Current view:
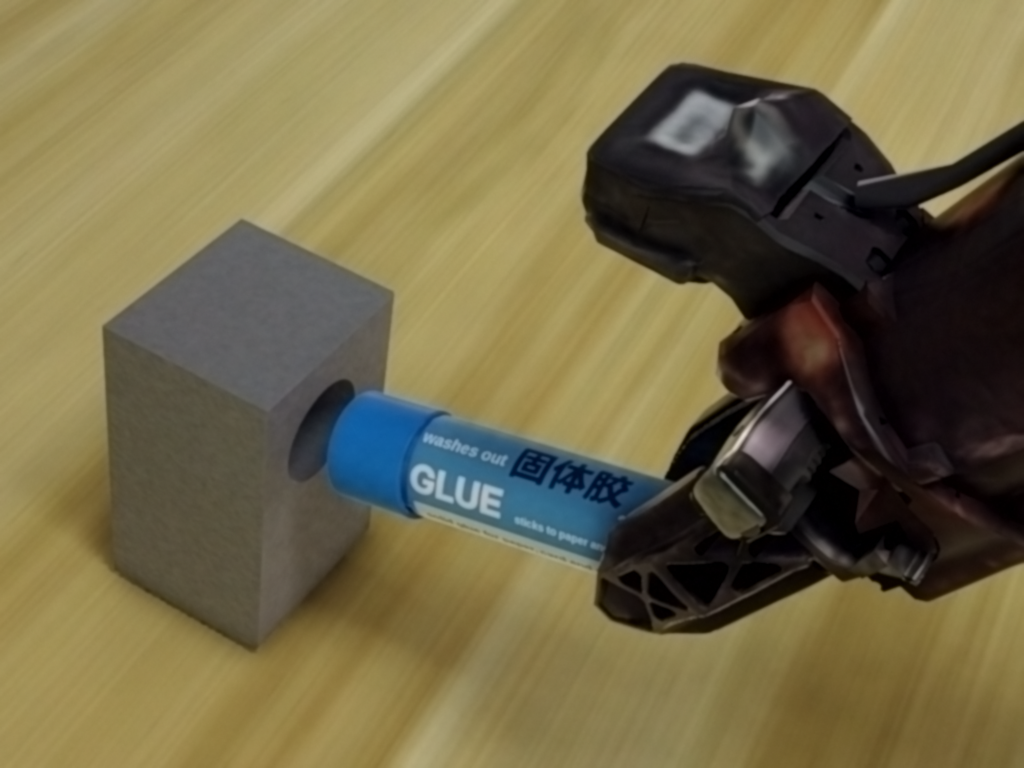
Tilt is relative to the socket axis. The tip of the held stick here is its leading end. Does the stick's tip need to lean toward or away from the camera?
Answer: It needs to lean toward the camera.
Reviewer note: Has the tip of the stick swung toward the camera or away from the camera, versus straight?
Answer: The tip has swung 12° away from the camera.
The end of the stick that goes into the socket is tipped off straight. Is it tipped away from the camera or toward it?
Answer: away
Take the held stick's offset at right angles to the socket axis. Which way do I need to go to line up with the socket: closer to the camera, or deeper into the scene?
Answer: Deeper into the scene.
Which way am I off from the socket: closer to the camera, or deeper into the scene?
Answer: Closer to the camera.
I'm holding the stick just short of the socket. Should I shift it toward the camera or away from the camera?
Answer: I should shift it away from the camera.
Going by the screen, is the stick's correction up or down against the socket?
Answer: The correction is down on the screen.
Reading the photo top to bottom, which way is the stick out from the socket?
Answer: Toward the top
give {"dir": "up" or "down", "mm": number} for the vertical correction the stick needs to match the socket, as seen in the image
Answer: {"dir": "down", "mm": 1.6}
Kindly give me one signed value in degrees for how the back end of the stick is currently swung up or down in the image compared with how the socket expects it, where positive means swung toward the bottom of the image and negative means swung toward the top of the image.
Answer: -8°
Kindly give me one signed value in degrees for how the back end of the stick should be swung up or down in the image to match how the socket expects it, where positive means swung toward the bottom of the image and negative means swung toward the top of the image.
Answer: +8°
